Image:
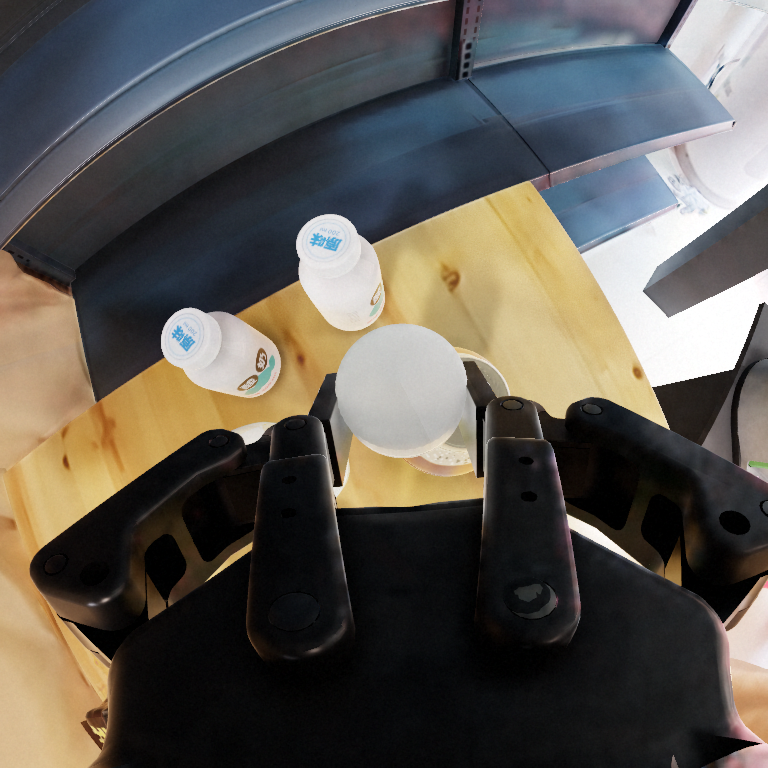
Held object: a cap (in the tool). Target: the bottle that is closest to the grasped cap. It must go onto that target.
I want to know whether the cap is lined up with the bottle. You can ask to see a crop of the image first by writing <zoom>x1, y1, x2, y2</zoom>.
<zoom>230, 260, 540, 570</zoom>
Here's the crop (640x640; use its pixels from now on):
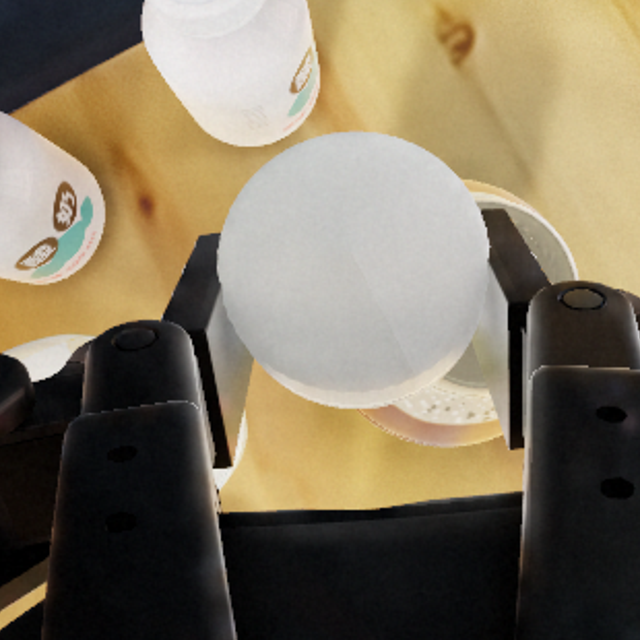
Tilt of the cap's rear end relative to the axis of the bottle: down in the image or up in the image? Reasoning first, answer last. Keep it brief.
Leading end at (358, 284)
10 mm back along its center line: (354, 265)
If it were straight, that would be at (357, 279)
The difference has a component of 13.7 px up in the image
At about 6.93 px/mm, that's 13.7 / 6.93 = 2.0 mm
Its rear end leans asin(2.0 / 10) = 12° that way, so its leading end points down in the image
So: up
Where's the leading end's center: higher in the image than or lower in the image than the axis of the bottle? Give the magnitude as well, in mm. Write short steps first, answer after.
Leading end at (358, 284), bottle at (485, 294)
Gap along the axis ≈ 5.3 mm
Pushed straight on, it lands at (358, 287)
Its miss has a component of 8.1 px up in the image
Scale that way ≈ 6.16 px/mm
Offset = 8.1 / 6.16 = 1.3 mm
So: higher, 1.3 mm
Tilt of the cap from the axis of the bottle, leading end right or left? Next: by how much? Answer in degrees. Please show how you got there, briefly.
Leading end at (358, 284)
10 mm back along its center line: (354, 265)
If it were straight, that would be at (357, 279)
The difference has a component of 3.0 px left
At about 6.96 px/mm, that's 3.0 / 6.96 = 0.4 mm
Its rear end leans asin(0.4 / 10) = 2° that way, so its leading end points right
So: right, 2°
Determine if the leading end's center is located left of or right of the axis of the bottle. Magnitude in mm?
left, 20.7 mm
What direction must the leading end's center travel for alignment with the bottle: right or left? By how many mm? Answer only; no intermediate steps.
right, 20.7 mm
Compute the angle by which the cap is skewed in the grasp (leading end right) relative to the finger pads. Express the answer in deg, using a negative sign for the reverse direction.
2
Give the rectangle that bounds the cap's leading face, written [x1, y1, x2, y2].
[235, 169, 483, 409]
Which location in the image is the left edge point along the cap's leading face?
(234, 286)
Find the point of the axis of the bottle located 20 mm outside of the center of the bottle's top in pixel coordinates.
(505, 284)
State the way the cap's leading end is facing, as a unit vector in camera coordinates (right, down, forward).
[0.10, 0.31, 0.94]
